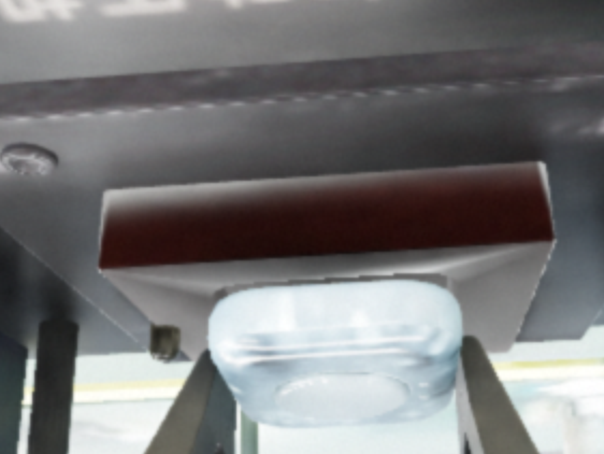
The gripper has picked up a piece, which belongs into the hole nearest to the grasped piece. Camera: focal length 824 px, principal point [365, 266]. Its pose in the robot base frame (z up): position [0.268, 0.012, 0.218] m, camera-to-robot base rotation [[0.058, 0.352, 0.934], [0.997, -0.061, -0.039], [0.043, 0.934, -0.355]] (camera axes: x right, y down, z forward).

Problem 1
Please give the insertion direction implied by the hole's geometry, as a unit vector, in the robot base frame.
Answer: [0.00, 0.00, -1.00]

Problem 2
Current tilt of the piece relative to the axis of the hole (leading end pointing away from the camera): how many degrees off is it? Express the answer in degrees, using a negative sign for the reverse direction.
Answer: 7

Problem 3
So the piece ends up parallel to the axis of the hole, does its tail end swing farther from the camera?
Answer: yes

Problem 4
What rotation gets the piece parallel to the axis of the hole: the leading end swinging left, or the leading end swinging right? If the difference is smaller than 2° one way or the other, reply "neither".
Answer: neither

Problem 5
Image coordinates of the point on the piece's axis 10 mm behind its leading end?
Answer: [342, 393]

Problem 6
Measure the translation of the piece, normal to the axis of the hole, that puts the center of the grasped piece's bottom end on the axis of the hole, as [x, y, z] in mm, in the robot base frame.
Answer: [33.5, -2.1, 0.0]

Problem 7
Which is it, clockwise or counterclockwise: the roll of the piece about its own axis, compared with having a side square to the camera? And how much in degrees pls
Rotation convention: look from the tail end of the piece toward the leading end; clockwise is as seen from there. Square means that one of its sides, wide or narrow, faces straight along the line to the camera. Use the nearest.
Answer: 4° counterclockwise

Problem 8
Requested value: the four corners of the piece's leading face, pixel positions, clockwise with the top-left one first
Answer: [200, 285], [460, 271], [447, 375], [250, 385]

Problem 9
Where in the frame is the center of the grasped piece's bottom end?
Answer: [340, 336]

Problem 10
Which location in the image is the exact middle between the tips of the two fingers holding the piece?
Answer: [341, 360]

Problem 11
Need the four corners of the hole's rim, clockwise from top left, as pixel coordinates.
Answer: [202, 286], [459, 270], [449, 344], [253, 356]

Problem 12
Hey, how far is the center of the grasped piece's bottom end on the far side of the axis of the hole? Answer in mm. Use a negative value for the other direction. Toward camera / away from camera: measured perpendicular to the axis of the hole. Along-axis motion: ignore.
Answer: -33.6

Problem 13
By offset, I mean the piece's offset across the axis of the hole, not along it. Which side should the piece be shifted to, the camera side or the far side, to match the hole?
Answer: The far side, 33.6 mm.

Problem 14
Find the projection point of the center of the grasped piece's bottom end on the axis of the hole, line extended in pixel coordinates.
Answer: [344, 381]

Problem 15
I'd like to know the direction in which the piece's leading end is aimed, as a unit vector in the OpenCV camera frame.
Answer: [-0.04, -0.89, 0.46]

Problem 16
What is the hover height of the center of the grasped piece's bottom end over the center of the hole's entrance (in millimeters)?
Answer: 13.5

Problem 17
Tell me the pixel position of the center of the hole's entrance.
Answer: [342, 319]

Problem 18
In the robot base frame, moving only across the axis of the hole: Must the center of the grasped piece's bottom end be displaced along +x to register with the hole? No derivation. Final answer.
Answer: yes

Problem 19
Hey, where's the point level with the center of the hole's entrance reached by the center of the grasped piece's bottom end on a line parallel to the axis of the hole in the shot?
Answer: [338, 263]
